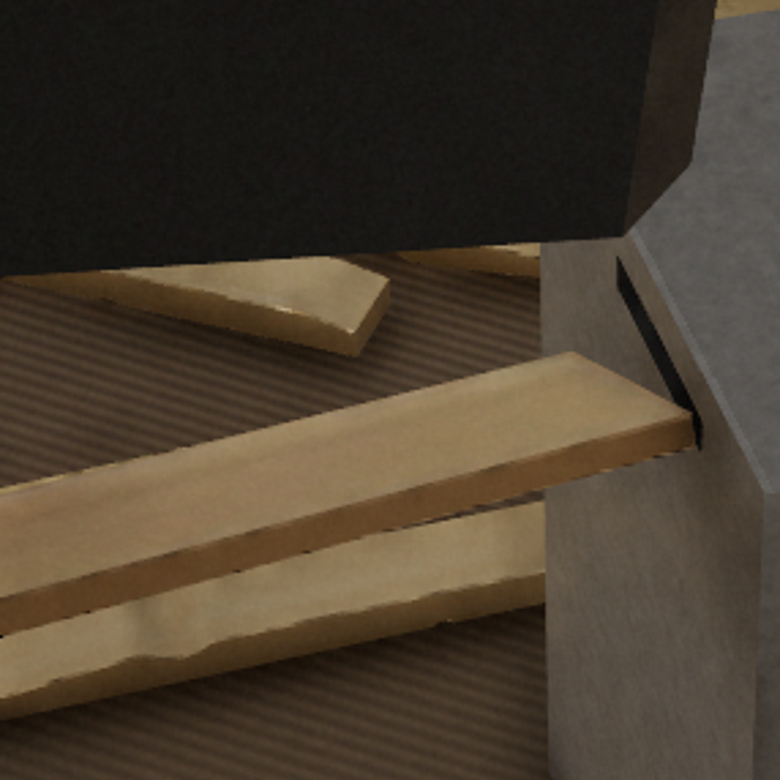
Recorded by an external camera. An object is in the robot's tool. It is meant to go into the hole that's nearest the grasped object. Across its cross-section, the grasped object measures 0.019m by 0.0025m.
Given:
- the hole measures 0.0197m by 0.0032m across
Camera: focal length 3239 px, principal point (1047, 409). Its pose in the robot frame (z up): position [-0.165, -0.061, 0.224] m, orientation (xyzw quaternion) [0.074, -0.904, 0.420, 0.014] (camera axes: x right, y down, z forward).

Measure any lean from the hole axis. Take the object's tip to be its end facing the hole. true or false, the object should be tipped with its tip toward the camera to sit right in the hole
true

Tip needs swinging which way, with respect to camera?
Toward the camera.

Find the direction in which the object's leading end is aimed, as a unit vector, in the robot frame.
[-0.77, -0.64, -0.08]

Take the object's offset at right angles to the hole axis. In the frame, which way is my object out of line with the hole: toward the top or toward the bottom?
bottom

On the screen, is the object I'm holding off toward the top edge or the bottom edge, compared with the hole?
bottom

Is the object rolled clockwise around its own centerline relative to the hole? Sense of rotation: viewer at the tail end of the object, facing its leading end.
no

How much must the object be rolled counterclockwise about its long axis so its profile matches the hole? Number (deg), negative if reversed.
-23

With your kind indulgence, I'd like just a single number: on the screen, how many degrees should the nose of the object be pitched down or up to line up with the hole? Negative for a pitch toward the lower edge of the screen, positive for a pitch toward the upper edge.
-3°

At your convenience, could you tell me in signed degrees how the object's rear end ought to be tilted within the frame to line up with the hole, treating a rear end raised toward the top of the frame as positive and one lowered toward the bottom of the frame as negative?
+3°

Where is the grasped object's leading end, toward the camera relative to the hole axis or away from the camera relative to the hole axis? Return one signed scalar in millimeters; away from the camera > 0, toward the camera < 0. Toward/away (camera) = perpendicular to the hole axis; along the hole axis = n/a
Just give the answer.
-3
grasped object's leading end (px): (632, 397)
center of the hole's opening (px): (658, 351)
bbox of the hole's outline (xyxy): [616, 253, 702, 455]
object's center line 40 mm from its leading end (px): (74, 543)
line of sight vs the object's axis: 67°
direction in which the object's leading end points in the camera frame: [0.83, -0.24, 0.51]
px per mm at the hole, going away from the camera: 3.4
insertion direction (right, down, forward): [0.92, -0.19, 0.35]
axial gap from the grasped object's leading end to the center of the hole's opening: 3 mm
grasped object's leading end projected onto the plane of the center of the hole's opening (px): (674, 389)
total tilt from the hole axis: 10°
